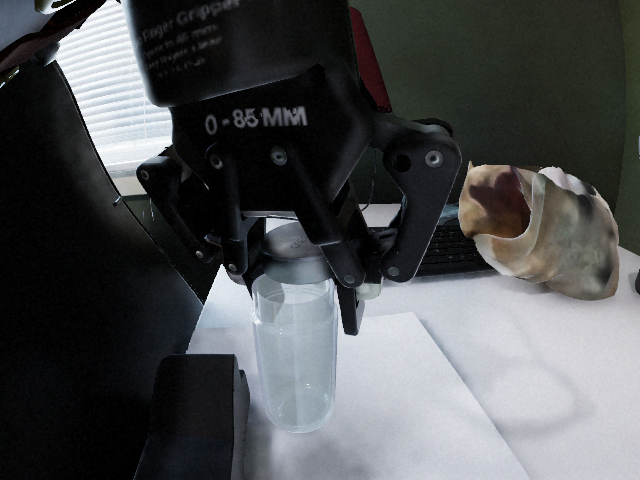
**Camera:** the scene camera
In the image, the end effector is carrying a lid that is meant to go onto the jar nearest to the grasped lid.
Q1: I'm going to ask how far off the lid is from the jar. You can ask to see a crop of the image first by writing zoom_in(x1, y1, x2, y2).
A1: zoom_in(180, 170, 380, 370)
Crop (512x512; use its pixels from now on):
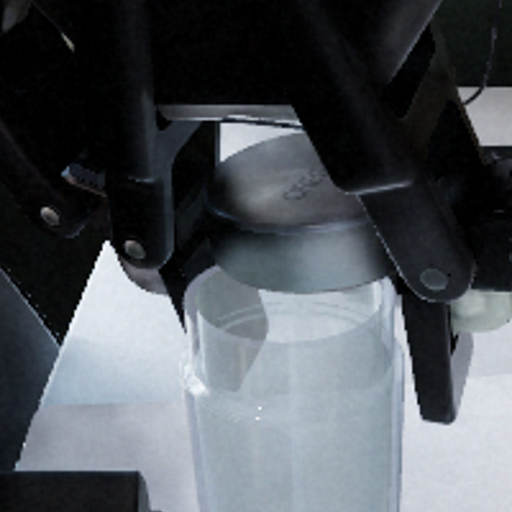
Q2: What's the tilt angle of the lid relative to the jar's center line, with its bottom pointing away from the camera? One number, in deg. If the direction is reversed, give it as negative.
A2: +5
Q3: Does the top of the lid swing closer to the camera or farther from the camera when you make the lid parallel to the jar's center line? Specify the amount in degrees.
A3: 5° farther
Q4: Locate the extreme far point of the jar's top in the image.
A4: (289, 248)
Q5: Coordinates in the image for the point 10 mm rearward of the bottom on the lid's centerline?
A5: (317, 187)
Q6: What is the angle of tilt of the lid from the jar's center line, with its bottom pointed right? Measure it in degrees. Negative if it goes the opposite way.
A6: +6
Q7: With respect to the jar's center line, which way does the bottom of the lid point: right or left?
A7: right
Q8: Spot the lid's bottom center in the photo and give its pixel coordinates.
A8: (323, 232)
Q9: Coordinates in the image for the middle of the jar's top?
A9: (289, 292)
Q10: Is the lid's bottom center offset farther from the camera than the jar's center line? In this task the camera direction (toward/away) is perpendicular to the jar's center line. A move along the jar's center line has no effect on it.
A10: yes
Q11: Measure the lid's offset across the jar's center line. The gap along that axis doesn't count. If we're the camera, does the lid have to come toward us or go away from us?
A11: toward us
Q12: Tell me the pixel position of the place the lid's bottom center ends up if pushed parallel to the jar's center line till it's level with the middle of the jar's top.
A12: (323, 253)
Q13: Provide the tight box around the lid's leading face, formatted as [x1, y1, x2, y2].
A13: [212, 183, 436, 294]
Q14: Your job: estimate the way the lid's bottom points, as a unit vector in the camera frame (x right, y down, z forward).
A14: [0.09, 0.90, 0.42]
